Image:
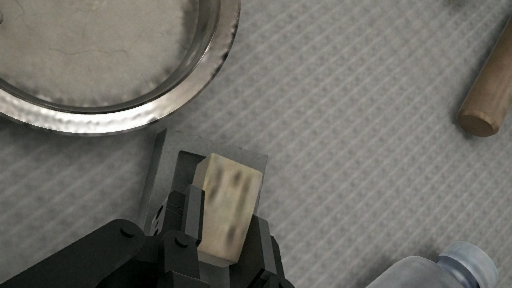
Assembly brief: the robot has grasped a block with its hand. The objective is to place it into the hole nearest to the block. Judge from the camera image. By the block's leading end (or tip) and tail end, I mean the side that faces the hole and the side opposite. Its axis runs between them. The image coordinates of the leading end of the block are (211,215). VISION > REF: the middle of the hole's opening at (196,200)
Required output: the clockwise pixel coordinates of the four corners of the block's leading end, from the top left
(197,163), (246,182), (226,269), (171,252)

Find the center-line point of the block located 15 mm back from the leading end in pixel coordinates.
(224,208)

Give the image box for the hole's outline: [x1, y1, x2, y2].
[157, 149, 231, 251]

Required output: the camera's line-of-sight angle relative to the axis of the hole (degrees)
15°

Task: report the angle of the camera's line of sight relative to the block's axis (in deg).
24°

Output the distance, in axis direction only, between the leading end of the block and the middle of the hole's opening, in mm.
12.5 mm

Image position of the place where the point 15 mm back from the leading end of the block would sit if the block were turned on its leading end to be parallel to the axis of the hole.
(222,216)

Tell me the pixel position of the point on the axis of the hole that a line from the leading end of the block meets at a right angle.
(203,201)

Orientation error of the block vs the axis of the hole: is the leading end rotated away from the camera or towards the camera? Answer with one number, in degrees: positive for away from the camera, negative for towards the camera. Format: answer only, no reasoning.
-4

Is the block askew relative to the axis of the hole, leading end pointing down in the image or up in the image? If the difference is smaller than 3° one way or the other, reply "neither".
down

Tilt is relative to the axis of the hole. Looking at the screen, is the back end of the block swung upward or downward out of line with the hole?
upward

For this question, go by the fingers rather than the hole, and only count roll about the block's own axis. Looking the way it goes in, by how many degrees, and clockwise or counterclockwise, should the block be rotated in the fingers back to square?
It should be rotated 6° clockwise back to square.

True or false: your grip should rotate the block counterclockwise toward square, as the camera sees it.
False

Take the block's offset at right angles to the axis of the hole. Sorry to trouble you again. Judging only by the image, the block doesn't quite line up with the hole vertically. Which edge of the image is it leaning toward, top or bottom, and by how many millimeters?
Bottom, 6.1 mm

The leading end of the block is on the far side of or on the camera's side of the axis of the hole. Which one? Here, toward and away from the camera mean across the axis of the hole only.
far side

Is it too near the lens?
No

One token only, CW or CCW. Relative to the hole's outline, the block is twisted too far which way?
CW

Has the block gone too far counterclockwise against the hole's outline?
No
